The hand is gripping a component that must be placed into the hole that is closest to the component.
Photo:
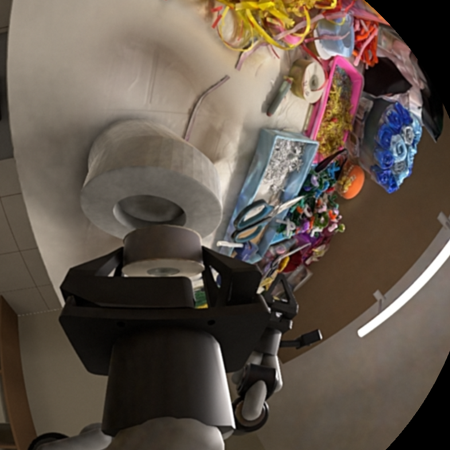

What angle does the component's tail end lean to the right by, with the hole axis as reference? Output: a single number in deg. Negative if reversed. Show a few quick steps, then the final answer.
Leading end at (162,242)
20 mm back along its center line: (162,264)
If it were straight, that would be at (160,264)
The difference has a component of 2.9 px to the right
At about 1.18 px/mm, that's 2.9 / 1.18 = 2.5 mm
Its tail end leans asin(2.5 / 20) = 7° that way, so its leading end points to the left
Answer: +7

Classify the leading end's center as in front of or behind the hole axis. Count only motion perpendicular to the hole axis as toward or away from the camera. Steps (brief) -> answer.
Leading end at (162,242), hole at (149,217)
Gap along the axis ≈ 26.8 mm
Pushed straight in, it lands at (165,216)
Its miss has a component of 2.5 px toward the viewer
Scale that way ≈ 0.54 px/mm
Offset = 2.5 / 0.54 = 4.6 mm
Answer: In front

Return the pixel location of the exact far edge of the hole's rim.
(148,233)

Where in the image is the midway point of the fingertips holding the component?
(162,252)

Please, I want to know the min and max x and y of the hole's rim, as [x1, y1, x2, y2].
[113, 194, 186, 234]

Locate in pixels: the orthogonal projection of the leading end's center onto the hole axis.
(146,242)
